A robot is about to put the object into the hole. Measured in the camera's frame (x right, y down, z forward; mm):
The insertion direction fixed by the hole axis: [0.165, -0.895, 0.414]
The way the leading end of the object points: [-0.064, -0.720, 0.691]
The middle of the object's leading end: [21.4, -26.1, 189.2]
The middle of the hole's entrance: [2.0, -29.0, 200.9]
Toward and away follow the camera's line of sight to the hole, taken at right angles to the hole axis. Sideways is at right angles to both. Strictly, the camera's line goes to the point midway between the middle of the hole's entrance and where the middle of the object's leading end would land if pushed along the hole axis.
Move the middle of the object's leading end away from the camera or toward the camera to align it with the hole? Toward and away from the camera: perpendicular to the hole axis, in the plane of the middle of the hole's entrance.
away
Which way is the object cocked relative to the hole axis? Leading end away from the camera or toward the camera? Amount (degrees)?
away, 20 degrees
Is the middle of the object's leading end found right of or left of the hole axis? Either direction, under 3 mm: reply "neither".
right
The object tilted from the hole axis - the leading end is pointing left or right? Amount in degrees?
left, 12 degrees
